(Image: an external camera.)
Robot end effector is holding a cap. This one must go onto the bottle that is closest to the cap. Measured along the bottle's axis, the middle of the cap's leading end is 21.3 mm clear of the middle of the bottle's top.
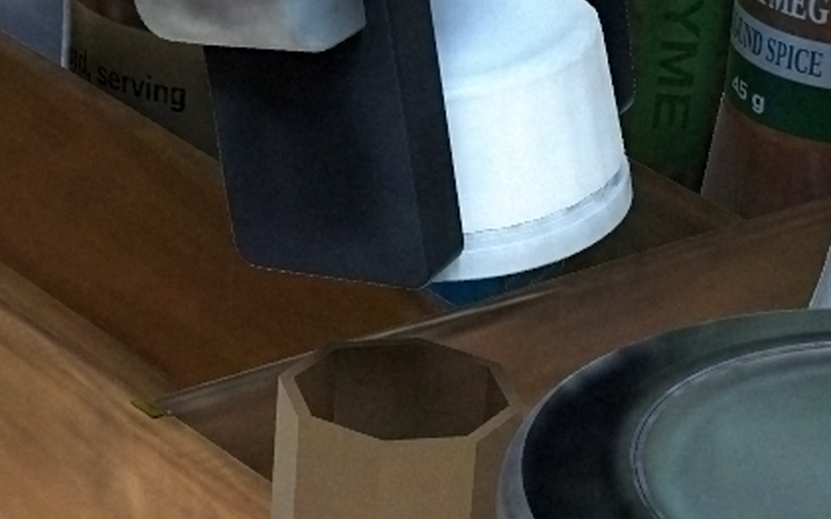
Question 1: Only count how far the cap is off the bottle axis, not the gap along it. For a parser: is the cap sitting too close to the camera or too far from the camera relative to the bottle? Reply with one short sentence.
It is too close to the camera.

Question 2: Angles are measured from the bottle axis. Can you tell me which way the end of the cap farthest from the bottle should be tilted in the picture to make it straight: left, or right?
Right

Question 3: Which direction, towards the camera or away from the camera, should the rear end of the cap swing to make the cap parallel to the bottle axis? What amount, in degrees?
Away, 0.8 deg

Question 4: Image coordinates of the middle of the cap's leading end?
(477, 212)

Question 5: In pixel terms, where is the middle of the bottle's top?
(401, 391)

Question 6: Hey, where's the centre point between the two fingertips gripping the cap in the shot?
(439, 191)

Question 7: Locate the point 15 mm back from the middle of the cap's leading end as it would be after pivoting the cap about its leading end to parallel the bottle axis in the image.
(489, 68)

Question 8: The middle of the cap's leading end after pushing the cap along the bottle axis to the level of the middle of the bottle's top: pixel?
(462, 408)

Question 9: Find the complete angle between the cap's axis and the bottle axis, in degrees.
11.2 deg
